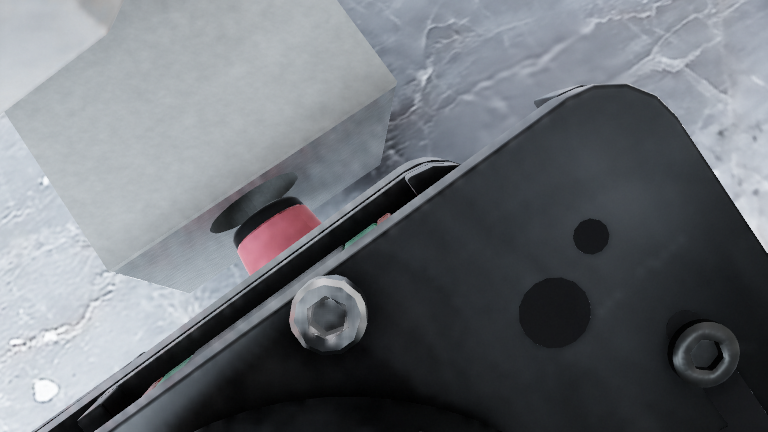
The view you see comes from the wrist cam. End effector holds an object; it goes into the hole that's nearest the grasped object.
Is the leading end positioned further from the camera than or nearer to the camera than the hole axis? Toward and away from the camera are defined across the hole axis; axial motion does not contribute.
further
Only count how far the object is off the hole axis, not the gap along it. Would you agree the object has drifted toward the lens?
No
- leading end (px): [261, 213]
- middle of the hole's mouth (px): [255, 203]
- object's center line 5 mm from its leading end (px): [273, 230]
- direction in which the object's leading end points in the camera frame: [-0.59, -0.80, 0.12]
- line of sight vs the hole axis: 76 degrees
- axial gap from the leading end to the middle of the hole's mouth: 2 mm
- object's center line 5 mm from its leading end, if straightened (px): [273, 230]
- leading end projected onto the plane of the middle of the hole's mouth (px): [255, 205]
